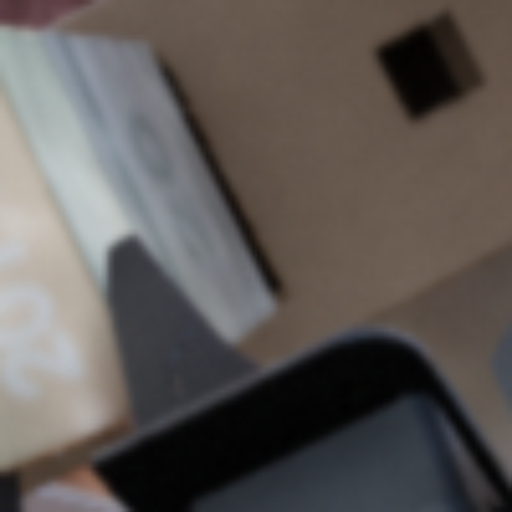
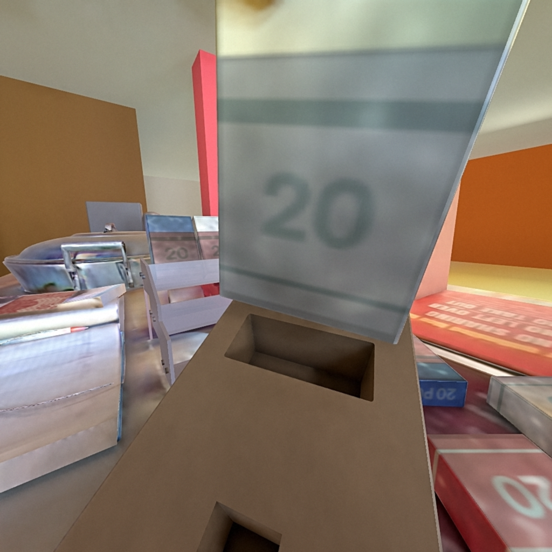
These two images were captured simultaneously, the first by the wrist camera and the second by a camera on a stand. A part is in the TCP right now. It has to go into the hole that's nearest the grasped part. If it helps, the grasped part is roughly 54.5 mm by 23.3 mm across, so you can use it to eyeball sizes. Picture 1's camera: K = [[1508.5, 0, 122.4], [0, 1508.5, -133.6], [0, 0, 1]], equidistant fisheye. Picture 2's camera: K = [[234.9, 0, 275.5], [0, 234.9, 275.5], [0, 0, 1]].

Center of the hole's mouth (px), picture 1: (172, 202)
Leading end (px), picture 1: (156, 203)
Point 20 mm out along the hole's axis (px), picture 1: (170, 202)
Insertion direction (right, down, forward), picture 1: [0.05, 0.21, 0.98]
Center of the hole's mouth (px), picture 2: (300, 349)
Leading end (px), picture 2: (307, 300)
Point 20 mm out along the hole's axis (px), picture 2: (301, 314)
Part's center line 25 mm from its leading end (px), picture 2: (319, 227)
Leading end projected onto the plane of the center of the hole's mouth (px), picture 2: (304, 346)
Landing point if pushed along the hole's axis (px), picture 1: (159, 202)
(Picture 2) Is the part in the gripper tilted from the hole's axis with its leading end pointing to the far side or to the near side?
Near side
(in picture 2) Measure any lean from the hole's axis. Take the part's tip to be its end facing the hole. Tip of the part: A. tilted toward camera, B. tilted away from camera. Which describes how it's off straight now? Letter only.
A
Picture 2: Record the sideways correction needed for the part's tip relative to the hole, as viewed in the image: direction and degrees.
Right, 5°
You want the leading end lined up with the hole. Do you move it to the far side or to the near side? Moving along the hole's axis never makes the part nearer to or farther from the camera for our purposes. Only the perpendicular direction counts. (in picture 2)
Near side
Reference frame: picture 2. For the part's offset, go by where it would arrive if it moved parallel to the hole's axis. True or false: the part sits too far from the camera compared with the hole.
True
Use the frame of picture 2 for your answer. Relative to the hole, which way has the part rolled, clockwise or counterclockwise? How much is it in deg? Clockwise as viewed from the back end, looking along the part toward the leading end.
1° clockwise
